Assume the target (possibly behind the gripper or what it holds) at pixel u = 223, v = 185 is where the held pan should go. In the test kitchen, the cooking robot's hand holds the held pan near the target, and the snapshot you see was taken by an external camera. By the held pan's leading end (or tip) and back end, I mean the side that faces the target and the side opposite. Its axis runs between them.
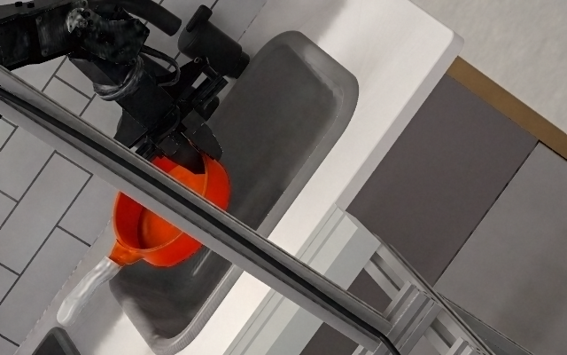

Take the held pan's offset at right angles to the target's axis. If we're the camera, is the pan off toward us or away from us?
toward us

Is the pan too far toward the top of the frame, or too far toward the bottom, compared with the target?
Too far toward the bottom

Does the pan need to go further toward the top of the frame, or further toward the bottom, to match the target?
Further toward the top

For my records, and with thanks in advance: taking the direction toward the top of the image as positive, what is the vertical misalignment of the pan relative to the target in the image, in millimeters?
-31.8 mm

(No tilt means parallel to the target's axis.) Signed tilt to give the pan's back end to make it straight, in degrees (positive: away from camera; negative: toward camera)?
+13°
